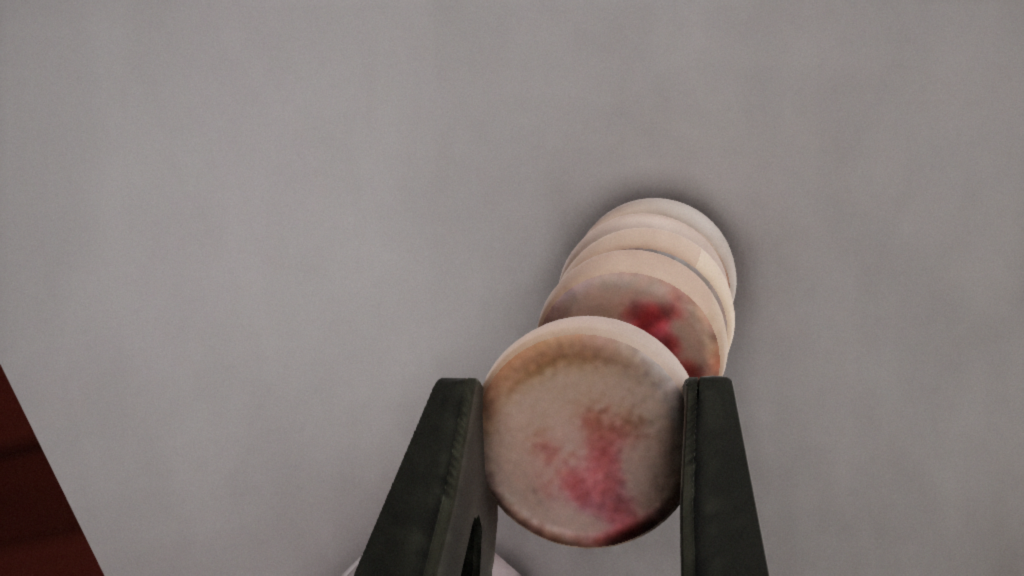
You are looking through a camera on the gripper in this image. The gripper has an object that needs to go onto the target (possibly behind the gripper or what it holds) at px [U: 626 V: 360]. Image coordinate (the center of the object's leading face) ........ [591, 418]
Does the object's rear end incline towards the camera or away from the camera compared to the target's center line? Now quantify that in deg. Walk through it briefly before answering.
If it were straight, the object would be seen about 28° from end-on
It's seen about 17° from end-on
Its rear end leans 28 - 17 = 11° towards the camera, so its leading end points away from the camera
Answer: Towards, 11°

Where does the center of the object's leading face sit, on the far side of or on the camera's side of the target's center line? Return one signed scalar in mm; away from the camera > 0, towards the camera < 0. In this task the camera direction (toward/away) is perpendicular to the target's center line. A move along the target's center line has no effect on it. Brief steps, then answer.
Leading end at [591, 418], target at [626, 360]
Gap along the axis ≈ 19.8 mm
Pushed straight on, it lands at [612, 353]
Its miss has a component of 2.7 px towards the camera
Scale that way ≈ 6.64 px/mm
Offset = 2.7 / 6.64 = 0.4 mm
Answer: -0.4
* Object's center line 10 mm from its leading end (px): [582, 443]
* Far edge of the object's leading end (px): [562, 515]
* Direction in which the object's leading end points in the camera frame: [0.17, -0.17, 0.97]
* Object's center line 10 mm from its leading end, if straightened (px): [579, 458]
